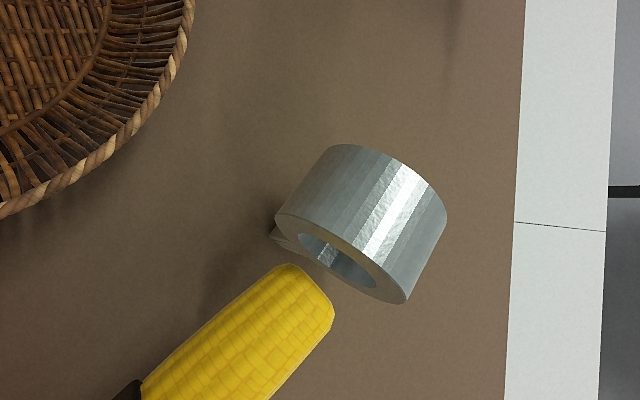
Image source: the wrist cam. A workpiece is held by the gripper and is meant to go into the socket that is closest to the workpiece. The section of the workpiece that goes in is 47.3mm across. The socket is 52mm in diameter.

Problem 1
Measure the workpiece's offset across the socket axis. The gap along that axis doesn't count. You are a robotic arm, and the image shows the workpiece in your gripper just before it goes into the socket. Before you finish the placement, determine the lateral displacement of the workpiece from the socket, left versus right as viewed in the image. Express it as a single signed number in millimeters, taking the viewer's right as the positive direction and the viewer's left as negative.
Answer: -2.4 mm
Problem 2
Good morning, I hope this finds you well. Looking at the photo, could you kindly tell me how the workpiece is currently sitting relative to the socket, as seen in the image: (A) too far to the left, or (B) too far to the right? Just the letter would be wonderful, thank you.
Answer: A
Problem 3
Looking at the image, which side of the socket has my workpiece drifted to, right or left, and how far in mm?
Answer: Left, 2.4 mm
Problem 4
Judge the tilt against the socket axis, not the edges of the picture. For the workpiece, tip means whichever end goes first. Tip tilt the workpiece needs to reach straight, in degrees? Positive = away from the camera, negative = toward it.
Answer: +3°
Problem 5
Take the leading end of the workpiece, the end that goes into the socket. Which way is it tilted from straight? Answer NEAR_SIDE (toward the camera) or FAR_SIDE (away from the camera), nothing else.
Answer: NEAR_SIDE
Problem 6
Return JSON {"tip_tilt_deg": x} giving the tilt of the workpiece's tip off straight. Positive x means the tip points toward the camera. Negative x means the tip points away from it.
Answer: {"tip_tilt_deg": 3}
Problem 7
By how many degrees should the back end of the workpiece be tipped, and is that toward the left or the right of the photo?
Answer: 13°, toward the right.
